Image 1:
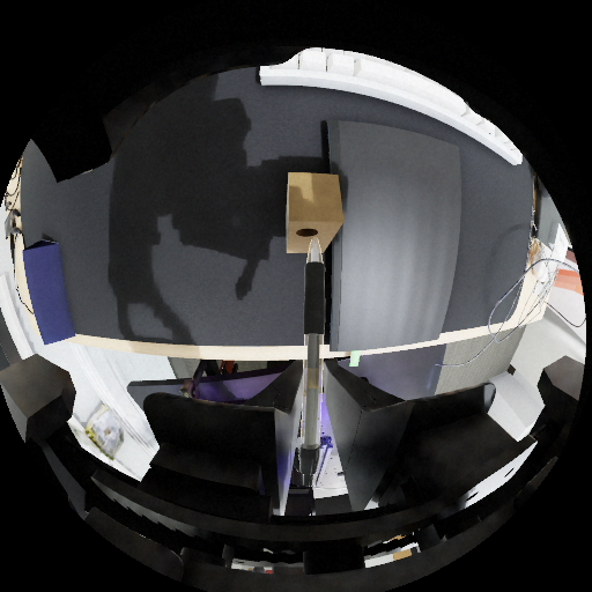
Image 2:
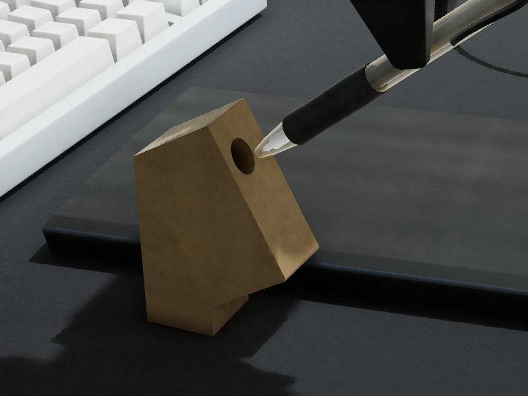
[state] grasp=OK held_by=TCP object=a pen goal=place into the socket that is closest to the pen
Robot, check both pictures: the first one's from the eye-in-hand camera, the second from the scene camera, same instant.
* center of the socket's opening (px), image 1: [307, 232]
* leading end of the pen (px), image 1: [314, 238]
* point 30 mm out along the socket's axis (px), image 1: [308, 283]
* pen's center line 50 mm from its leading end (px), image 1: [314, 324]
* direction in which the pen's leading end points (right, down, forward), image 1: [0.03, -0.97, 0.25]
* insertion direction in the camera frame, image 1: [-0.02, -1.00, 0.09]
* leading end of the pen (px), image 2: [258, 153]
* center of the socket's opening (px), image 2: [242, 156]
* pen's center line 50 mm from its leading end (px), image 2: [364, 85]
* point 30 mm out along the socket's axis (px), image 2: [315, 127]
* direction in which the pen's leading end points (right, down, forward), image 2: [-0.68, 0.42, 0.60]
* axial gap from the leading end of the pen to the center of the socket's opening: 3 mm
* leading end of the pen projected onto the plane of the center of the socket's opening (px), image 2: [251, 156]
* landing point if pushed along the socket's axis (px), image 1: [314, 233]
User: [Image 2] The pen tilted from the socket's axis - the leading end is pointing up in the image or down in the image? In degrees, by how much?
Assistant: down, 8.6°
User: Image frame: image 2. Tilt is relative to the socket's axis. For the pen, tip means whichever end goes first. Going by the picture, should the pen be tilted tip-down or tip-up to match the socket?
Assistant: tip-up
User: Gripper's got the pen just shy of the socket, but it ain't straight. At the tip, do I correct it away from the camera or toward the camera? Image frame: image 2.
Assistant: Toward
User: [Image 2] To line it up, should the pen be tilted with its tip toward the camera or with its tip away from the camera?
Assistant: Tilt it 5.3° with its tip toward the camera.
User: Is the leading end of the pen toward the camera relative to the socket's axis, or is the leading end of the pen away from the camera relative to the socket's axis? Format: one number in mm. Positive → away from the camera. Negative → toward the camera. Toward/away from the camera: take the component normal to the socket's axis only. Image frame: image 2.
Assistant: 5
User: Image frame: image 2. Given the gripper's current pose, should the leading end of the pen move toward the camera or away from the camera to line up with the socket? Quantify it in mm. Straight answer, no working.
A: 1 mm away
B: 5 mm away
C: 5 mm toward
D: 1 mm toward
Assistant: C
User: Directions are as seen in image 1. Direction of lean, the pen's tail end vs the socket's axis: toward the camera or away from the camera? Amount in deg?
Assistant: toward, 9.9°
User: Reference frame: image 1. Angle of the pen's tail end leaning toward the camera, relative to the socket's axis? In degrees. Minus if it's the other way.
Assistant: 9.9
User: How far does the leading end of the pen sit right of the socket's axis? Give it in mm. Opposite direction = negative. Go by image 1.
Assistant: 4
